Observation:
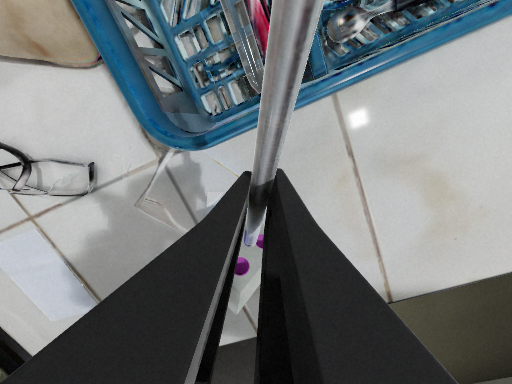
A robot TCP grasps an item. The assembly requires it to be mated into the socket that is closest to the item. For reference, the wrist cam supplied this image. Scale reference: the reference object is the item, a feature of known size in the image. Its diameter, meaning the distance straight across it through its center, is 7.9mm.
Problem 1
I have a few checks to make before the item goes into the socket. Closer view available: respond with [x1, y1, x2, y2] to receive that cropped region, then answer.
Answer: [190, 190, 290, 290]
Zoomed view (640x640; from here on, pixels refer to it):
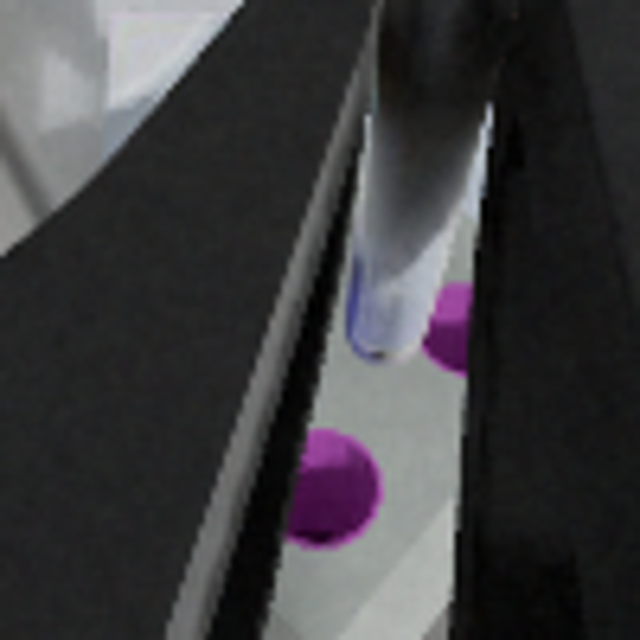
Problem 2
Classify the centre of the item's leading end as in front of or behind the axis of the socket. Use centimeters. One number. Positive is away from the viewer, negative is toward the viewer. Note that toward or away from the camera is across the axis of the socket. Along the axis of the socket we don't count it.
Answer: 0.3
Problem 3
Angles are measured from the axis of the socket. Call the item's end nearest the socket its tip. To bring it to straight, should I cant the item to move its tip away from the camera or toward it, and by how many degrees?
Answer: Tip toward the camera, 12°
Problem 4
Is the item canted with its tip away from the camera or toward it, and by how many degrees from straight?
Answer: Tip away from the camera, 12°
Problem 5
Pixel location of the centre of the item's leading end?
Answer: (385, 327)
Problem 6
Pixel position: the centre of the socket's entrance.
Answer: (321, 486)
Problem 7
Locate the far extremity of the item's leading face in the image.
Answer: (390, 289)
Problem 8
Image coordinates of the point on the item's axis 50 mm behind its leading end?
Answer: (445, 20)
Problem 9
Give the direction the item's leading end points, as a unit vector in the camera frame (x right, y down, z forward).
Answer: [-0.10, 0.59, 0.80]
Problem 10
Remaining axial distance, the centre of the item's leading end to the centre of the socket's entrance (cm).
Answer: 2.9 cm
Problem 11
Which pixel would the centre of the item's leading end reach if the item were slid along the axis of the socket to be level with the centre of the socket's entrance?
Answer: (359, 470)
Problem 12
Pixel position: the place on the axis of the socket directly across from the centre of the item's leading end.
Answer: (341, 345)
